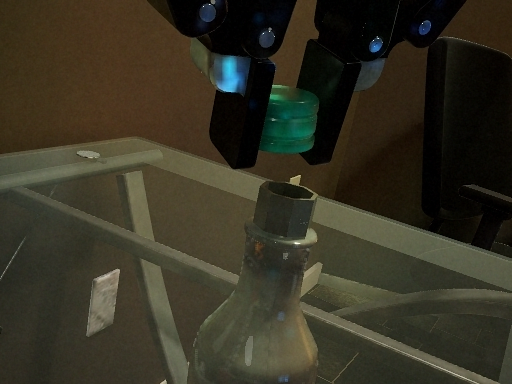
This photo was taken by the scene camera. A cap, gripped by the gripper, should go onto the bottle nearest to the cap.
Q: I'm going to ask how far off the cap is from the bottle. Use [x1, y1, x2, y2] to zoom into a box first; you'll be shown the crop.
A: [170, 40, 360, 230]
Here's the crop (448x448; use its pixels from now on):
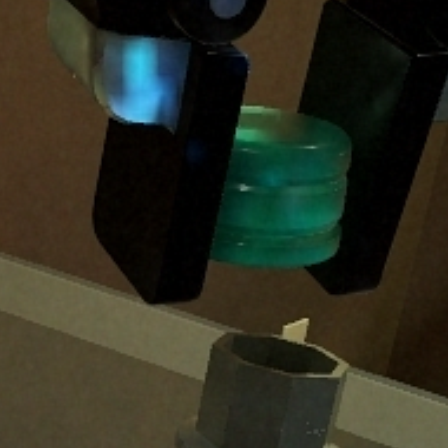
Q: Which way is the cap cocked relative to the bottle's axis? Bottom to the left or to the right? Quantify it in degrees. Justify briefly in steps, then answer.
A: Bottom at [247, 240]
10 mm back along its center line: [256, 172]
If it were straight, that would be at [261, 171]
The difference has a component of 4.5 px to the left
At about 7.11 px/mm, that's 4.5 / 7.11 = 0.6 mm
Its rear end leans asin(0.6 / 10) = 3° that way, so its bottom points to the right
So: 3° right
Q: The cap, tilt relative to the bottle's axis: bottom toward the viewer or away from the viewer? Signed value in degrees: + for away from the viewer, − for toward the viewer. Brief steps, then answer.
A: If it were straight, the cap would be seen about 79° from end-on
It's seen about 74° from end-on
Its rear end leans 79 - 74 = 5° toward the viewer, so its bottom points away from the viewer
So: 5
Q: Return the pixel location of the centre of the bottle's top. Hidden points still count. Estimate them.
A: [280, 353]
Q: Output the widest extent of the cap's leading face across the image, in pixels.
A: 181
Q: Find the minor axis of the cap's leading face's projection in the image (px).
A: 51
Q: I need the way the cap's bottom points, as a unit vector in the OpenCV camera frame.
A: [-0.11, 0.92, 0.37]
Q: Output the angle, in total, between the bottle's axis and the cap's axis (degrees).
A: 6
